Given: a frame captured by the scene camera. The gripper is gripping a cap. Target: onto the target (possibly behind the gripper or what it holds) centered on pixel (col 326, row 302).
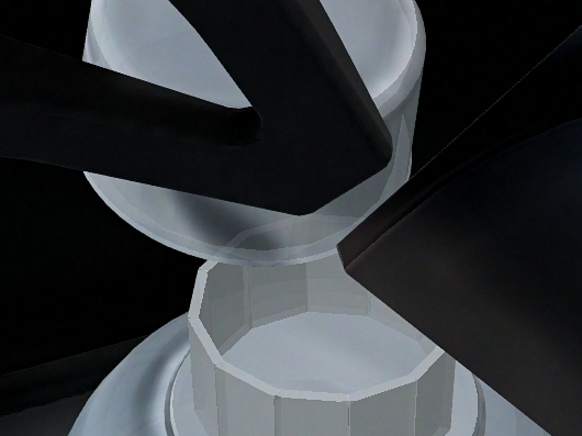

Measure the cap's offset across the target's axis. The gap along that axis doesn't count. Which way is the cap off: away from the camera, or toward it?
away
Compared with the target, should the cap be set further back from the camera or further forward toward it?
Further forward
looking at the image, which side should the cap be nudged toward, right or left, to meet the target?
right
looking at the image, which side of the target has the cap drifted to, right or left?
left
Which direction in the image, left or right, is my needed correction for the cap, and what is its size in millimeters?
Right, 9.9 mm
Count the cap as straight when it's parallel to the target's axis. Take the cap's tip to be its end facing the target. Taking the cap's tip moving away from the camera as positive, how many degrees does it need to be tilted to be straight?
-8°
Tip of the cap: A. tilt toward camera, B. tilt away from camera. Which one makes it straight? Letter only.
A
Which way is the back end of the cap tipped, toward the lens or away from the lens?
Toward the lens
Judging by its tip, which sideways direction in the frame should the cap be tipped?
Right
